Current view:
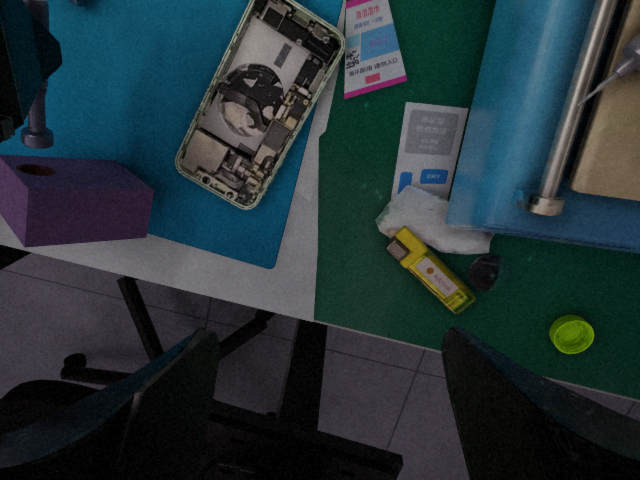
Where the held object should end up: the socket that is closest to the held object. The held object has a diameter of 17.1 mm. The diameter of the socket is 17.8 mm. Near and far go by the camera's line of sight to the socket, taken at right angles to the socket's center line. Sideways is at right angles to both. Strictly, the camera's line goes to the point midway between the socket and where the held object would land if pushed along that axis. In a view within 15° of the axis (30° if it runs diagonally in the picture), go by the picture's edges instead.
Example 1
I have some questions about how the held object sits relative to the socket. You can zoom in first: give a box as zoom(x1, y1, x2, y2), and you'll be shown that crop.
zoom(0, 70, 130, 200)
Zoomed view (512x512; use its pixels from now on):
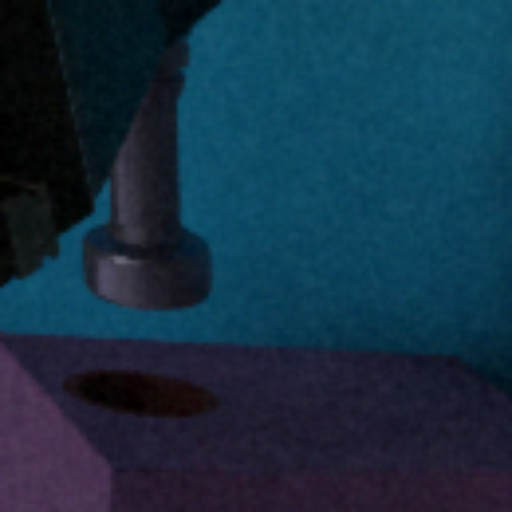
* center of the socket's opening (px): (142, 393)
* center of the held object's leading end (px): (149, 290)
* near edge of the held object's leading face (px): (148, 312)
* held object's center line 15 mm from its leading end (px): (145, 199)
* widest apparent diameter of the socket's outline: 129 px
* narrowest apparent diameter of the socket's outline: 36 px
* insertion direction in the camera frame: [-0.28, 0.89, 0.35]
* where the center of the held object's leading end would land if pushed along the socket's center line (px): (142, 394)
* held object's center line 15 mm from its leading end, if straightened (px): (156, 197)
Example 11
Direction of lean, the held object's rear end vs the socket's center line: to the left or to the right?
left
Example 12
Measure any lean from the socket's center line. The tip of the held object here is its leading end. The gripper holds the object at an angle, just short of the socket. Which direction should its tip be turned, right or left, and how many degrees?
Left, 5.3 degrees
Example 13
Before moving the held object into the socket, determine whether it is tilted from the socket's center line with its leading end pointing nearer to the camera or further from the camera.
further
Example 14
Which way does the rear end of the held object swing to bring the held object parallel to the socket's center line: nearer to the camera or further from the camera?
further
